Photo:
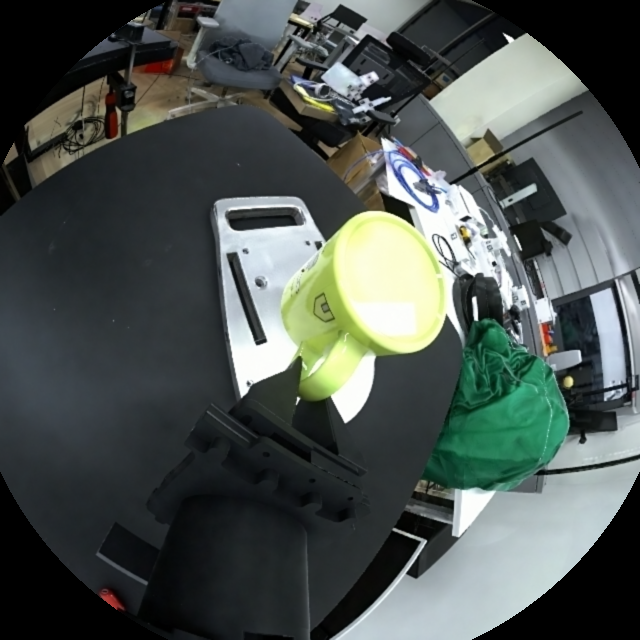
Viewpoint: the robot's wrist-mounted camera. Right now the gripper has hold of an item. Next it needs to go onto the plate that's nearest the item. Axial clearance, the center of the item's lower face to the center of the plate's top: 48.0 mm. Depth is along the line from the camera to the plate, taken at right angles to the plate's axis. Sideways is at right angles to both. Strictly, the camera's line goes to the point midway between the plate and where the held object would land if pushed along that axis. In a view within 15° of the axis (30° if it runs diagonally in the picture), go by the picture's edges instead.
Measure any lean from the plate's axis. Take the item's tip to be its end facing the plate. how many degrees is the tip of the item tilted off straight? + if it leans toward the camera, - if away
-9°
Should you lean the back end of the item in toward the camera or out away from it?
away
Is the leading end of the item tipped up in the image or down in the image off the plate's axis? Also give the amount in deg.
0°
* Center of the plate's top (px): [299, 301]
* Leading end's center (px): [327, 310]
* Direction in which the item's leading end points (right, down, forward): [-0.40, 0.17, 0.90]
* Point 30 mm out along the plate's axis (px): [313, 291]
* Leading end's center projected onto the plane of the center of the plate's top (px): [302, 323]
